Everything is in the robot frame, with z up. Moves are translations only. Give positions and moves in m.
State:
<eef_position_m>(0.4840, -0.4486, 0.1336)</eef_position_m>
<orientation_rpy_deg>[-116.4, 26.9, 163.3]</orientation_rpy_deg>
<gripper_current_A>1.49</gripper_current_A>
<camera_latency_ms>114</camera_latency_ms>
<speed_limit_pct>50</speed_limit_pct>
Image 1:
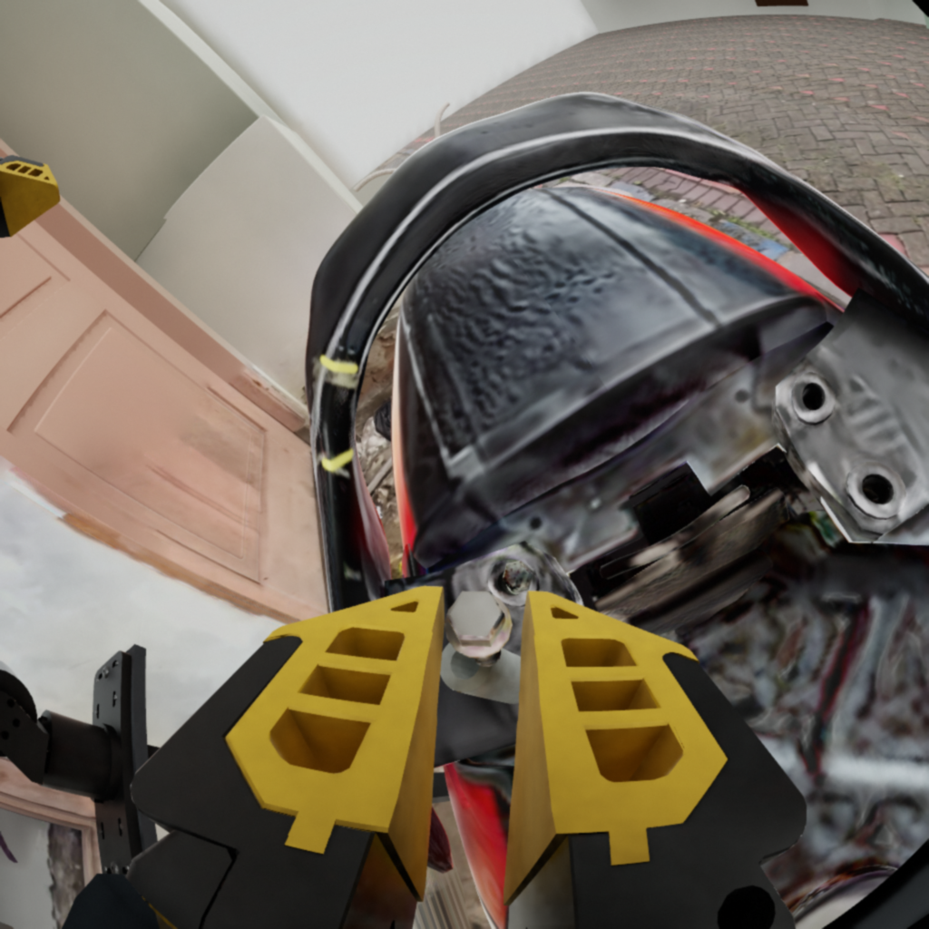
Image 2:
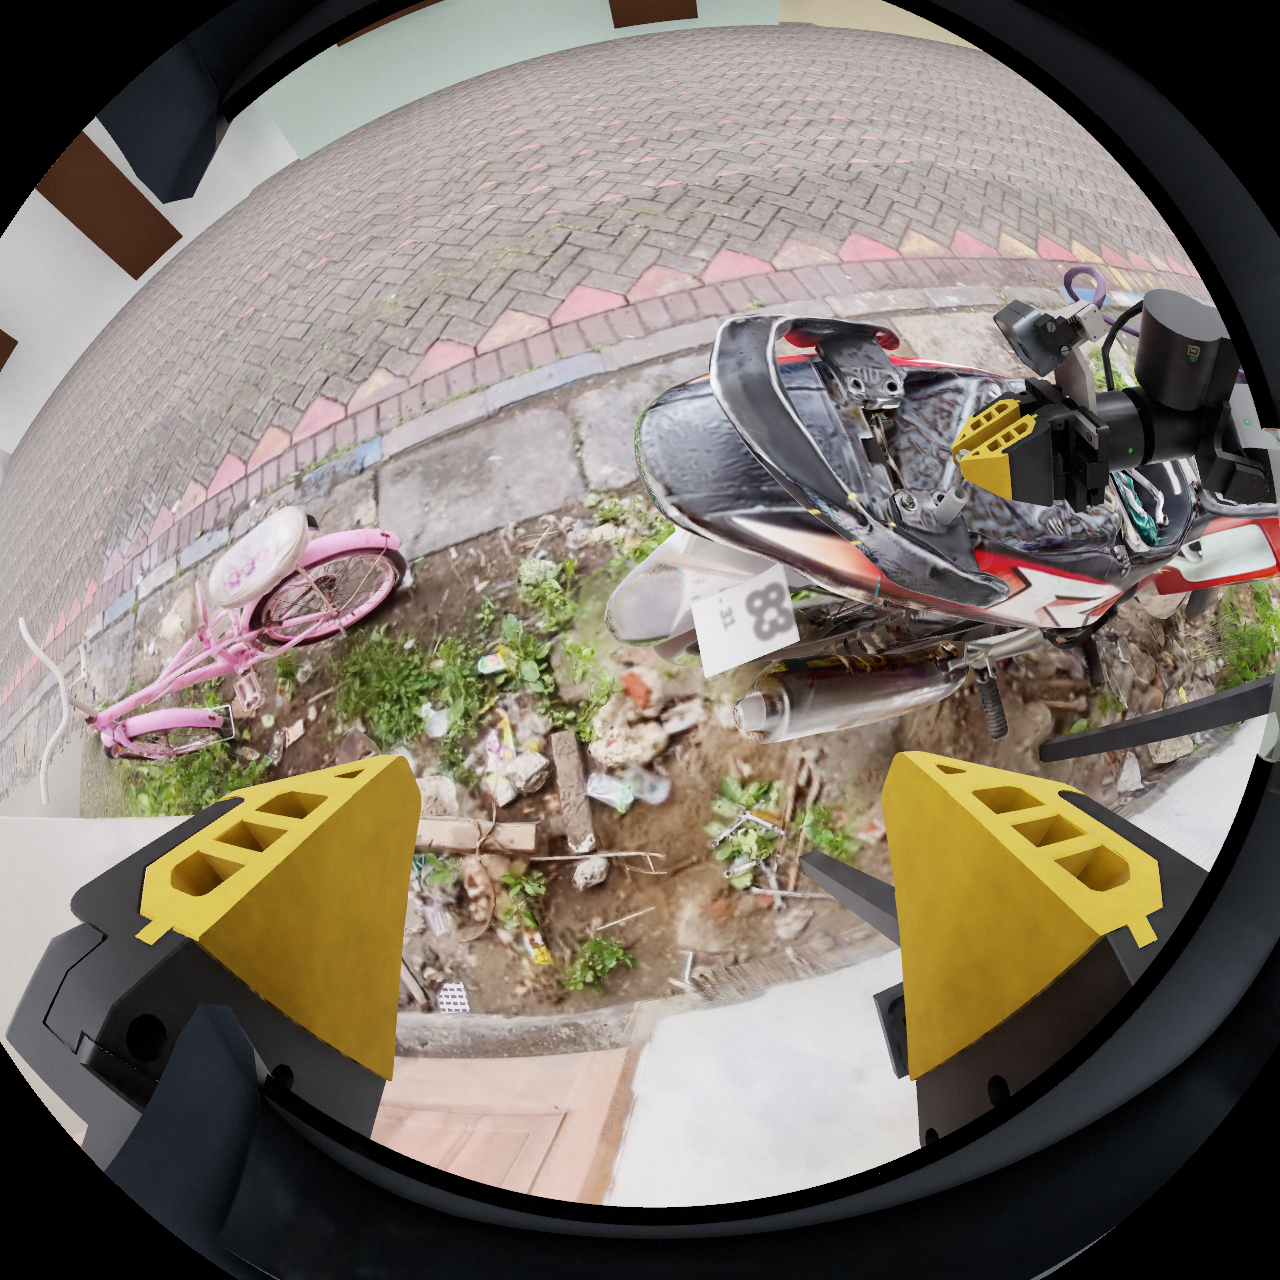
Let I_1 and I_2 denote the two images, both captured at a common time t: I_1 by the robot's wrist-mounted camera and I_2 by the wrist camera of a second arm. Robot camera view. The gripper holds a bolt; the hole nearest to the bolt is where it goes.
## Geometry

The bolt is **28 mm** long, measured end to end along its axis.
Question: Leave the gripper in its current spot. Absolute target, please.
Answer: (0.4840, -0.4486, 0.1336)
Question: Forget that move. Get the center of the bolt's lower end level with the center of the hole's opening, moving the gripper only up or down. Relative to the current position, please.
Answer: (0.0000, 0.0000, -0.0019)
